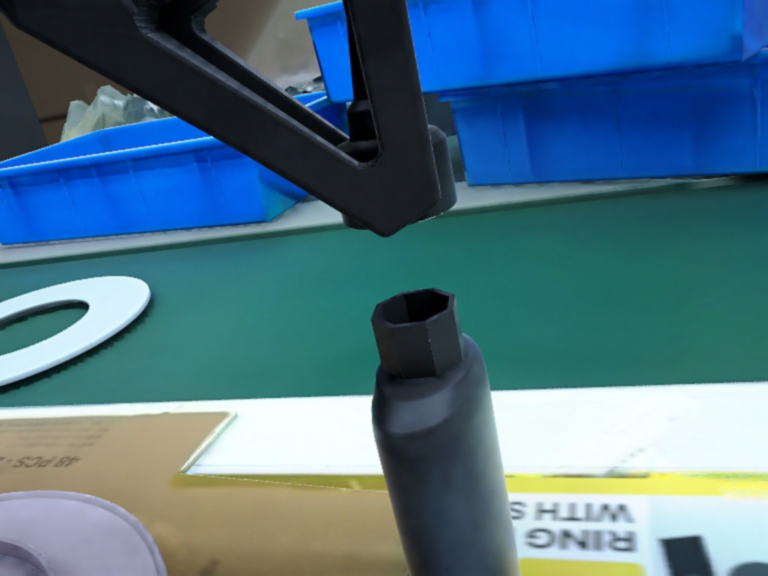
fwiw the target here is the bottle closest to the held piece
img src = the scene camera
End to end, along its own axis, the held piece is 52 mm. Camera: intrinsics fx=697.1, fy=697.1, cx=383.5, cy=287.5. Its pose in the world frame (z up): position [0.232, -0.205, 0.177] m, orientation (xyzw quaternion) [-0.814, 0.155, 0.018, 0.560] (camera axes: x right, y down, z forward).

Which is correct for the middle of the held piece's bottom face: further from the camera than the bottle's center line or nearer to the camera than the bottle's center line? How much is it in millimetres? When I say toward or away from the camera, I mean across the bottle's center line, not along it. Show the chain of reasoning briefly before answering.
Leading end at (400, 211), bottle at (413, 306)
Gap along the axis ≈ 23.5 mm
Pushed straight on, it lands at (419, 305)
Its miss has a component of 0.3 px further from the camera
Scale that way ≈ 1.71 px/mm
Offset = 0.3 / 1.71 = 0.2 mm
=> 0.2 mm further
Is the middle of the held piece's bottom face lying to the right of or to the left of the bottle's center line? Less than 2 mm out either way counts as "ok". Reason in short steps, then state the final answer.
Leading end at (400, 211), bottle at (413, 306)
Gap along the axis ≈ 23.5 mm
Pushed straight on, it lands at (419, 305)
Its miss has a component of 6.4 px to the right
Scale that way ≈ 4.22 px/mm
Offset = 6.4 / 4.22 = 1.5 mm
=> ok
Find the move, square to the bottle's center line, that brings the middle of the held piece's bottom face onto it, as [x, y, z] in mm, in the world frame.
[-1.5, 0.2, 0.0]
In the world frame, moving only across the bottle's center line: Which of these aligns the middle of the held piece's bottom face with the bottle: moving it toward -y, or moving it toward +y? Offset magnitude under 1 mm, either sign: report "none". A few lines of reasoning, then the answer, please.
Move to the right ≈ -1.5 mm, along [0.98, -0.20, 0.00]
Move further from the camera ≈ -0.2 mm, along [0.20, 0.98, 0.00]
y: -1.5 × -0.2 + -0.2 × 0.98 = 0.1 mm
=> none
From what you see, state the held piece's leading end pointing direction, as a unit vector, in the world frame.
[-0.01, -0.03, -1.00]
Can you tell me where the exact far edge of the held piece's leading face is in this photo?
(397, 198)
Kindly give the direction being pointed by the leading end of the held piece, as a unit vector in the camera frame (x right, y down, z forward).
[0.21, 0.92, 0.34]
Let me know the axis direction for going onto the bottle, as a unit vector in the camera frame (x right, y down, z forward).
[0.20, 0.91, 0.37]
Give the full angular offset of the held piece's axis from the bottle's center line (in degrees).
2
